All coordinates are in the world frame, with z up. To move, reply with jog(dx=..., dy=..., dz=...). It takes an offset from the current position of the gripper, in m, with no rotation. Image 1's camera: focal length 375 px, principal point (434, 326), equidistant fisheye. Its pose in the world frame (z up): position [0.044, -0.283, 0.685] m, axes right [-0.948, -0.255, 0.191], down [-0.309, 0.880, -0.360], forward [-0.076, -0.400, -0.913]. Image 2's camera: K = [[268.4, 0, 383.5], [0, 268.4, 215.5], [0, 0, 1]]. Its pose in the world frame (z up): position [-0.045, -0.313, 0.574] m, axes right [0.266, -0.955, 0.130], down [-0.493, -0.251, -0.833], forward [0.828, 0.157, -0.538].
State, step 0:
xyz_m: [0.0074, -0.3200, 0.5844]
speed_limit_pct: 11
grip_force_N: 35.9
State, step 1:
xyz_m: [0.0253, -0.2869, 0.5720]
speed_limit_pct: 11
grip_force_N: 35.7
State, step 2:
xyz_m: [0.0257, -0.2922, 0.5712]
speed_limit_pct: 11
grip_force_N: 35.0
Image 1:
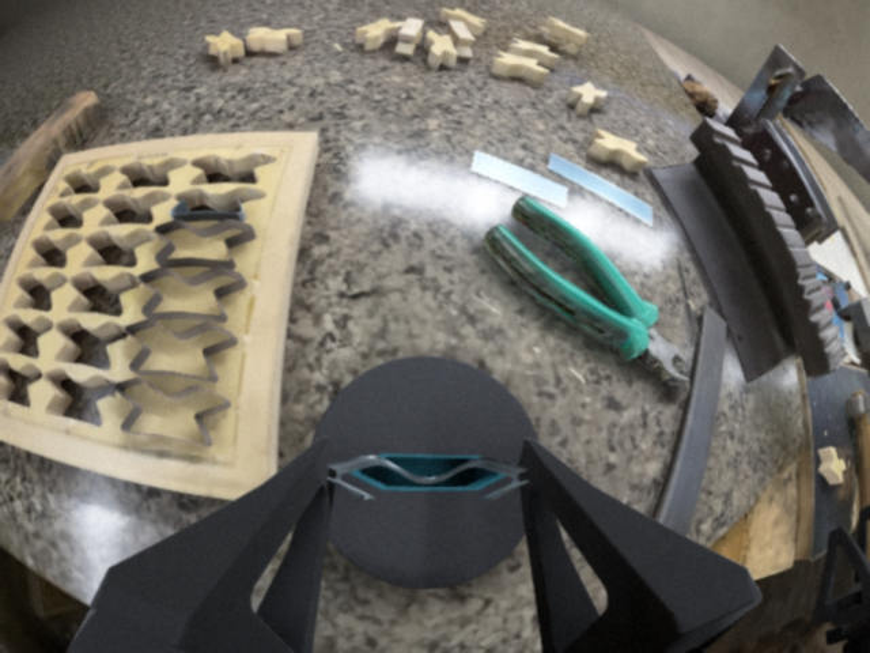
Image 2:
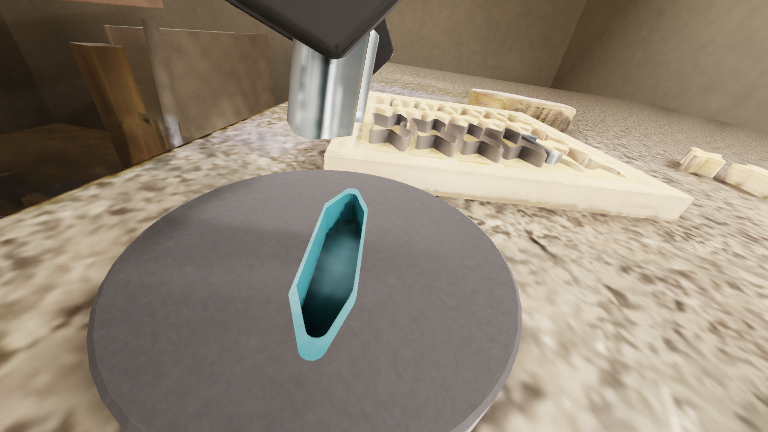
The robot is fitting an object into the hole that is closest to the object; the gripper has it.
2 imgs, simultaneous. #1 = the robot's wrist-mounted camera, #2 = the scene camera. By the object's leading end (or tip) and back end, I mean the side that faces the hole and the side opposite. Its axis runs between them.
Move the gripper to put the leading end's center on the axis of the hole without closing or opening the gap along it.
jog(dx=-0.0069, dy=-0.0050, dz=0.0000)
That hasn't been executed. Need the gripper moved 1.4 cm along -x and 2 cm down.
jog(dx=-0.0140, dy=0.0000, dz=-0.0200)
